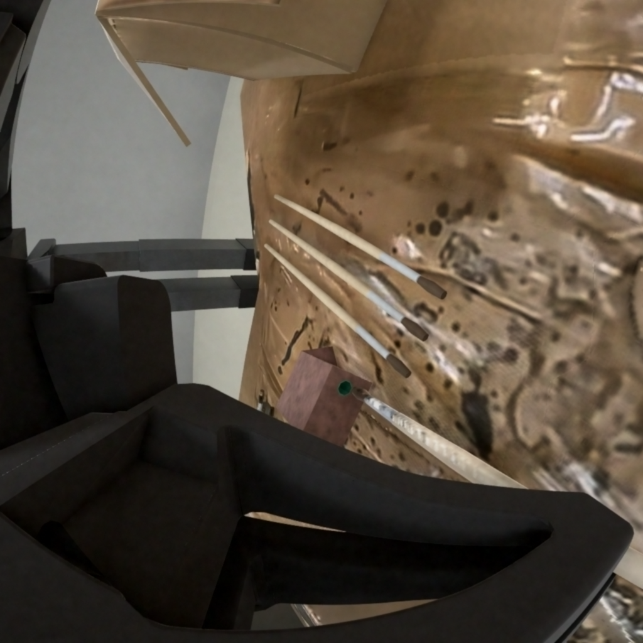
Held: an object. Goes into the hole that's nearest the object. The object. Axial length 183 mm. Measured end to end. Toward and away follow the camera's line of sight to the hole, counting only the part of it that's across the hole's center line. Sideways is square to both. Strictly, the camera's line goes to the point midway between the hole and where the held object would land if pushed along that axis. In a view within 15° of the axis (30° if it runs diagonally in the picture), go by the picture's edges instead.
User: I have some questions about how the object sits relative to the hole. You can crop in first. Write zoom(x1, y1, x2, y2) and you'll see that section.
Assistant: zoom(310, 340, 410, 440)
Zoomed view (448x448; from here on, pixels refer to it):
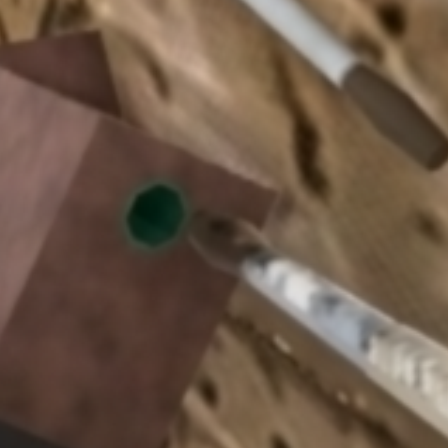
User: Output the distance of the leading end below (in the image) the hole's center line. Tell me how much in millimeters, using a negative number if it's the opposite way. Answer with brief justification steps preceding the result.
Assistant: Leading end at [205, 226], hole at [155, 216]
Gap along the axis ≈ 9.9 mm
Pushed straight in, it lands at [163, 204]
Its miss has a component of 14.1 px toward the top of the picture
Scale that way ≈ 9.04 px/mm
Offset = 14.1 / 9.04 = 1.6 mm
Final answer: -1.6
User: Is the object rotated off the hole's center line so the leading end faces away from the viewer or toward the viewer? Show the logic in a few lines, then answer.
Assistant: If it were straight, the object would be seen about 32° from end-on
It's seen about 23° from end-on
Its back end leans 32 - 23 = 9° toward the viewer, so its leading end points away from the viewer
Final answer: away
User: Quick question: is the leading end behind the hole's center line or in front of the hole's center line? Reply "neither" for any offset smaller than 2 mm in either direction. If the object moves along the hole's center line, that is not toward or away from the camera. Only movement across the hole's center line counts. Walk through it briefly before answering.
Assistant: Leading end at [205, 226], hole at [155, 216]
Gap along the axis ≈ 9.9 mm
Pushed straight in, it lands at [163, 204]
Its miss has a component of 0.9 px away from the viewer
Scale that way ≈ 7.82 px/mm
Offset = 0.9 / 7.82 = 0.1 mm
Final answer: neither
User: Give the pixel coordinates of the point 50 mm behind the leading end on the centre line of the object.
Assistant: [424, 375]
